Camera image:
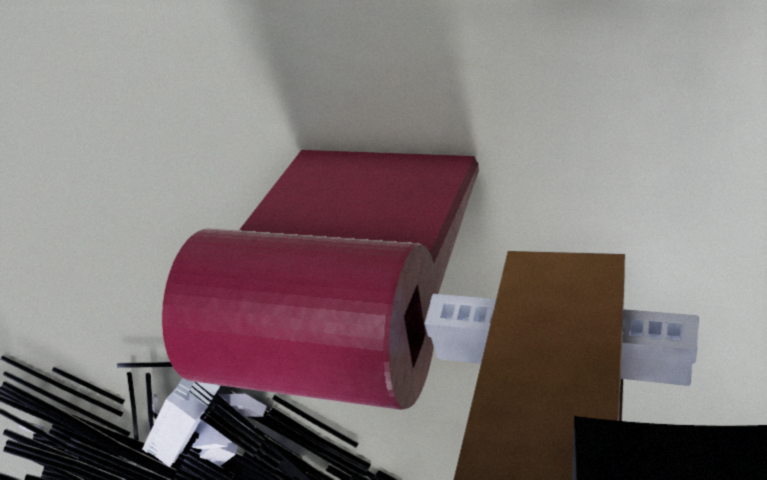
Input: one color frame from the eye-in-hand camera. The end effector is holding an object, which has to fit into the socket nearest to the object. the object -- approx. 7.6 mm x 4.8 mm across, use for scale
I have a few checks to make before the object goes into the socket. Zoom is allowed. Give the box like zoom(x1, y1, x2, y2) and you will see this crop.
zoom(320, 50, 750, 480)
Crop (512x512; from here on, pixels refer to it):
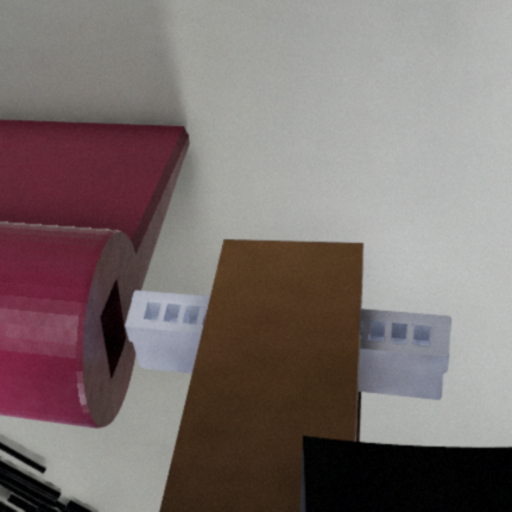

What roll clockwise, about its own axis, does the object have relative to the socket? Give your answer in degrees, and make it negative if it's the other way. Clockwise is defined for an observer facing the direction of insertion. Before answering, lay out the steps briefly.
Across its leading end, its midline runs from (129, 347) to (139, 311)
Matched to the socket, that would run from (128, 344) to (140, 314)
So it's rolled about 11° counterclockwise
Answer: -11

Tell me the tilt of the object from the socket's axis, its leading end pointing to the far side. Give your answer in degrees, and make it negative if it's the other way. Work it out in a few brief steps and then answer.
If it were straight, the object would be seen about 75° from end-on
It's seen about 75° from end-on
Its rear end leans 75 - 75 = 0°
Answer: 0

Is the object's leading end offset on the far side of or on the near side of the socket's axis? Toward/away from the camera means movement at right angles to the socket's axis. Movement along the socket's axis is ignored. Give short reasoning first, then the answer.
Leading end at (134, 329), socket at (113, 328)
Gap along the axis ≈ 2.8 mm
Pushed straight in, it lands at (109, 326)
Its miss has a component of 4.9 px to the near side
Scale that way ≈ 2.63 px/mm
Offset = 4.9 / 2.63 = 1.9 mm
Answer: Near side

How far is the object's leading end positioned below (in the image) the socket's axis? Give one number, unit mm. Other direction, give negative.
-0.2

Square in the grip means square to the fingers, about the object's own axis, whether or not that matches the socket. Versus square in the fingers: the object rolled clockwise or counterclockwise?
Counterclockwise

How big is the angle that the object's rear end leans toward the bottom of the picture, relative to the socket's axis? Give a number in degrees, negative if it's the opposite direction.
0
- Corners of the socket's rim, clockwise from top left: (116, 277), (126, 340), (111, 380), (100, 316)
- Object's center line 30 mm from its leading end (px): (435, 357)
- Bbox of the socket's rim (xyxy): [100, 277, 126, 380]
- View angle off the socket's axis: 74°
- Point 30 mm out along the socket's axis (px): (404, 358)
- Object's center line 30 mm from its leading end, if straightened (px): (435, 360)
